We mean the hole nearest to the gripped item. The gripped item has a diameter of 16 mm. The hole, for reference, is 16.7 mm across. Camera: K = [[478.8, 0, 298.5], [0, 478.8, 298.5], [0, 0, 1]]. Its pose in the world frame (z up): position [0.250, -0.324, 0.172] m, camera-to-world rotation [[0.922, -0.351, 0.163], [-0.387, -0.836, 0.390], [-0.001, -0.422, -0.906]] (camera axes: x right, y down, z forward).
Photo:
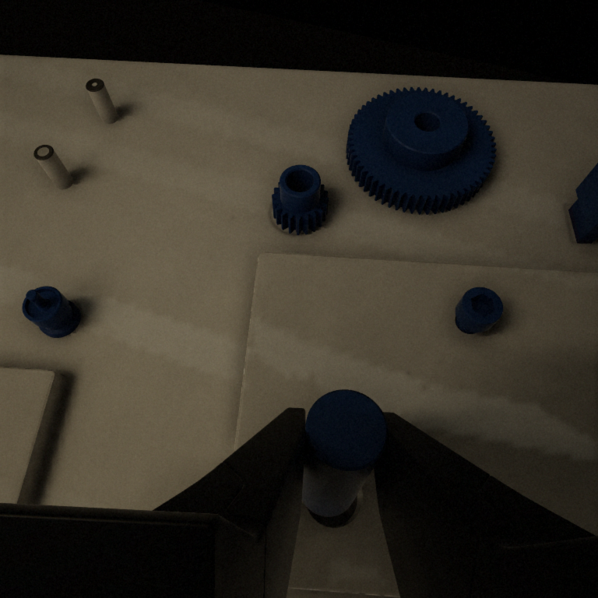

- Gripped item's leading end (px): (327, 485)
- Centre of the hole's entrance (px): (333, 495)
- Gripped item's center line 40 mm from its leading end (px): (342, 441)
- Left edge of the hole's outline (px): (304, 495)
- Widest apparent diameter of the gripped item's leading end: 61 px
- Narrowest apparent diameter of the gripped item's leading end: 57 px
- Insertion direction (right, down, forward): [0.00, 0.42, 0.91]
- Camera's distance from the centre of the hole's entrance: 15.2 cm
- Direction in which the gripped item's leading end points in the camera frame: [-0.03, 0.55, 0.83]
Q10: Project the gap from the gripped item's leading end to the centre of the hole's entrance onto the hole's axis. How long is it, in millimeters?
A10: Unclear when looking along the axis: probably 0 to 14 mm. A side view would help.
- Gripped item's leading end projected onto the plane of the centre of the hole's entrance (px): (325, 488)
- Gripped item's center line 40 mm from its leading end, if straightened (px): (337, 472)
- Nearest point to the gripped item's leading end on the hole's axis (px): (335, 493)
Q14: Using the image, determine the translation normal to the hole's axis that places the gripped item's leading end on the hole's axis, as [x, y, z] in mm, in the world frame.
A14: [1.4, -2.8, 0.0]
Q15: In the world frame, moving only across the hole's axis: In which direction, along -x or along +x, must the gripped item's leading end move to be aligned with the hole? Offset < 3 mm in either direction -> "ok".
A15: ok
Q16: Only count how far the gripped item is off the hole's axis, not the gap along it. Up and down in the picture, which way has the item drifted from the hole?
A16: Up
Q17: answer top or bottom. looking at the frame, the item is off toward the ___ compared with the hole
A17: top
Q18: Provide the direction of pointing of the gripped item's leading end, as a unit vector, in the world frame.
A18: [-0.09, -0.13, -0.99]
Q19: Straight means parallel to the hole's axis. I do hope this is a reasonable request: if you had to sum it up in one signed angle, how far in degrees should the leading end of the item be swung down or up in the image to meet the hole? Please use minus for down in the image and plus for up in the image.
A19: +9°
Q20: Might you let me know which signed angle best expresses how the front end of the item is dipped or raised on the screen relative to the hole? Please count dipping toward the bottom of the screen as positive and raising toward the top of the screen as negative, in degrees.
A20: +9°
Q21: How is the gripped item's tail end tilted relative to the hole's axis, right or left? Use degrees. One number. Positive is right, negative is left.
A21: 2
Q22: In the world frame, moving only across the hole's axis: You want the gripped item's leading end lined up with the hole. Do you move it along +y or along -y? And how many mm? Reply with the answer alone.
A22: -y, 2.8 mm
